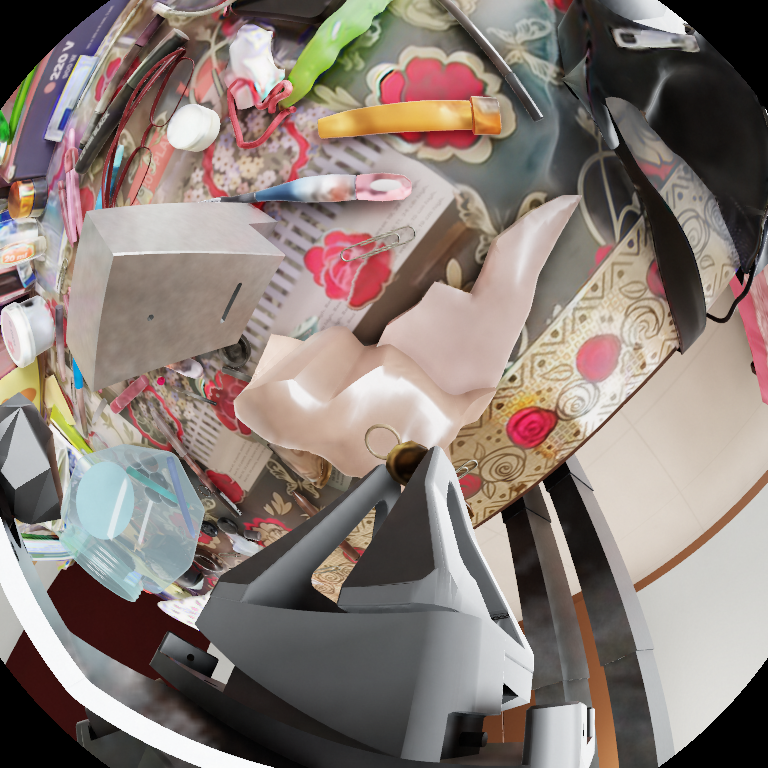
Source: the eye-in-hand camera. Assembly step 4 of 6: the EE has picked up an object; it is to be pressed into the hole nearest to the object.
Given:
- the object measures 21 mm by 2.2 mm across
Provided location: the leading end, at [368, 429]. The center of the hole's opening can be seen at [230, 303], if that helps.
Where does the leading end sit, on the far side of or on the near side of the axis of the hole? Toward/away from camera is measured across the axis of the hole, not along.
far side

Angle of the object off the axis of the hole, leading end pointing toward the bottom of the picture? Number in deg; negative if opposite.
+1

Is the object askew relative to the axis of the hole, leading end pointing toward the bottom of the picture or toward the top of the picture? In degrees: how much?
down, 1°

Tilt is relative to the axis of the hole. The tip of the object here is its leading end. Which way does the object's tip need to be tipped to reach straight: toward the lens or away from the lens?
Toward the lens, by 3°.

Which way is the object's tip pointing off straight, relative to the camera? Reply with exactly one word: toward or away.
away

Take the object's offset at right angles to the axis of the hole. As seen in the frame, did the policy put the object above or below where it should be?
Above

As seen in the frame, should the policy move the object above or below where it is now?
Below

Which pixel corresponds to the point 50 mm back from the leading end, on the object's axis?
[463, 509]

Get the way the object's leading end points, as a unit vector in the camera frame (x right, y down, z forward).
[-0.76, -0.65, 0.09]

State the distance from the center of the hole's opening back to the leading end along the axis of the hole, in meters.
0.0792 m

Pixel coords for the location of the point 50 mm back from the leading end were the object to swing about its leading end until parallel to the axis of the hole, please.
[459, 509]

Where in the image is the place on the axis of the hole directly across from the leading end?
[364, 432]

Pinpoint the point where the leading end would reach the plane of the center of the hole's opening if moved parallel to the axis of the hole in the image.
[234, 302]
